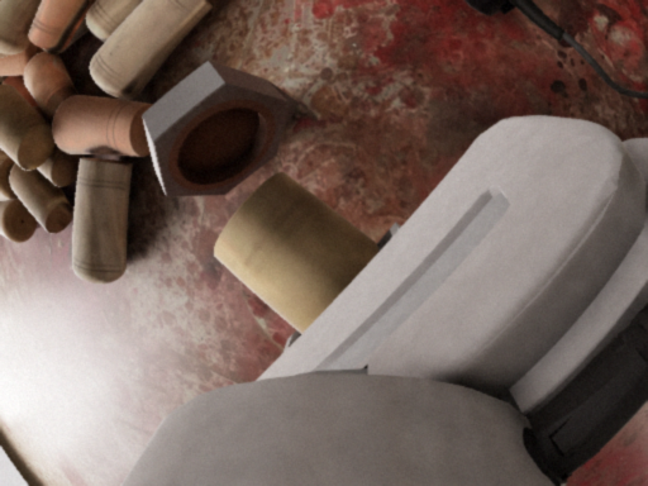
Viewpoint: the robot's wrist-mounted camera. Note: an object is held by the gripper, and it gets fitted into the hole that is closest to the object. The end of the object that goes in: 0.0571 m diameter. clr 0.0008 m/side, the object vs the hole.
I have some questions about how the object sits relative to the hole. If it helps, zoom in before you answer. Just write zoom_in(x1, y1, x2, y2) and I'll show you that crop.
zoom_in(60, 30, 400, 370)
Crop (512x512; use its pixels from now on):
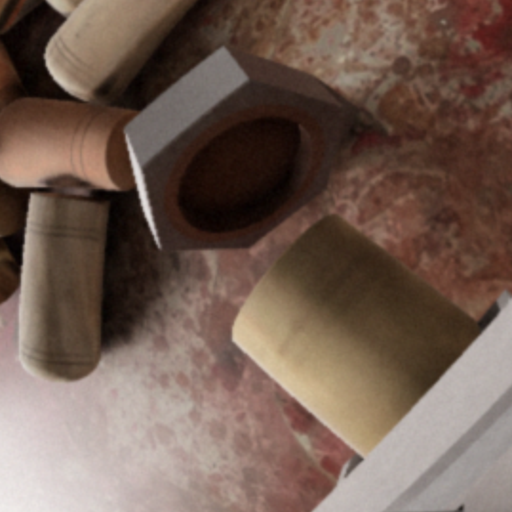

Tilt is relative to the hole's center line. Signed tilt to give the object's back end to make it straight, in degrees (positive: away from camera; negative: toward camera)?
-17°

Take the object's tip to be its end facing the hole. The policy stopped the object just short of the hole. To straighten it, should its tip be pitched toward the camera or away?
Its tip should be pitched away from the camera.

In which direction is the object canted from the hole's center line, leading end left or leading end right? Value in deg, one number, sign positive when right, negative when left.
-17

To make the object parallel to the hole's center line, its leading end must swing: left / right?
Right

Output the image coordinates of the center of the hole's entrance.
x=247, y=179

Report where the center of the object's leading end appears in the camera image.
x=285, y=277

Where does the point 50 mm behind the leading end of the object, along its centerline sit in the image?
x=396, y=370

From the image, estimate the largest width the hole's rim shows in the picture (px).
150 px

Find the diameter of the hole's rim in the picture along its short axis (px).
95 px

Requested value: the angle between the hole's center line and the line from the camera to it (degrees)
50°

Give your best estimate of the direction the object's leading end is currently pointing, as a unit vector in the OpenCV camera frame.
[-0.77, -0.64, -0.05]

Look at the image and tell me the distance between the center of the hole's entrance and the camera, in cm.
19.1 cm

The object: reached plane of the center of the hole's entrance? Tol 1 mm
No

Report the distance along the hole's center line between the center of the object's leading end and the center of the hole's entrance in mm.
45.7 mm

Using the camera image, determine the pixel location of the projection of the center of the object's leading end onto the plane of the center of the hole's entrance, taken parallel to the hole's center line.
x=232, y=189

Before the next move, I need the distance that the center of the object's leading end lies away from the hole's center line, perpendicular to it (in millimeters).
7.2 mm
